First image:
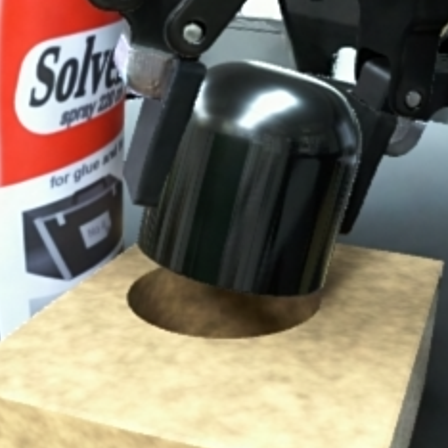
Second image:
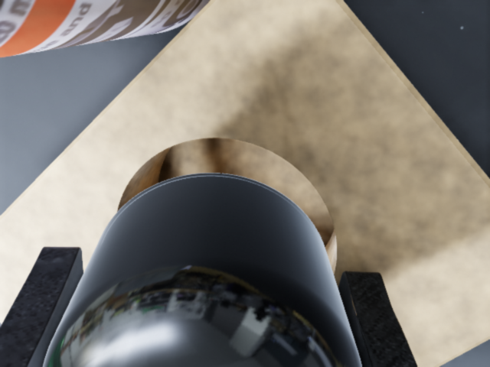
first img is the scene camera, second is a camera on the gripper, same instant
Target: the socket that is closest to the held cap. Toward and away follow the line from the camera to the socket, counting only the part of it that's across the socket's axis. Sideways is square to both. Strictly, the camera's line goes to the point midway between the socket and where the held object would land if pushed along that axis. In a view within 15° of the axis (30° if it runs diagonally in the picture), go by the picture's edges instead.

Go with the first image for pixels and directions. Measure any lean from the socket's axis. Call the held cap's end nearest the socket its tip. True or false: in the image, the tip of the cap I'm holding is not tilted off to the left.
False

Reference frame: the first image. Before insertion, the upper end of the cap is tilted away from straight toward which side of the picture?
Right

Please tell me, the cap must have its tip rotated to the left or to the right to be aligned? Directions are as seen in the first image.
To the right.

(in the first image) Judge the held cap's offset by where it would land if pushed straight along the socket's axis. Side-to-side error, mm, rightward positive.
1.7 mm

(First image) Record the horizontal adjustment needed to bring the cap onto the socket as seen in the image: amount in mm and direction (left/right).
1.7 mm left

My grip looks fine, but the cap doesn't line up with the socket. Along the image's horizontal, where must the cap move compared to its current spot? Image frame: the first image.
To the left of it.

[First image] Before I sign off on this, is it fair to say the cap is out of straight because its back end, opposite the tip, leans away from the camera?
Yes

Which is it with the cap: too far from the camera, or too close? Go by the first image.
Too close to the camera, 2.7 mm.

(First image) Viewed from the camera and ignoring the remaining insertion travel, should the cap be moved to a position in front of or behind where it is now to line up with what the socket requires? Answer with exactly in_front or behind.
behind

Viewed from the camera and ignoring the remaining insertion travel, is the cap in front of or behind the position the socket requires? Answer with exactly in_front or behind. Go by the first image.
in_front
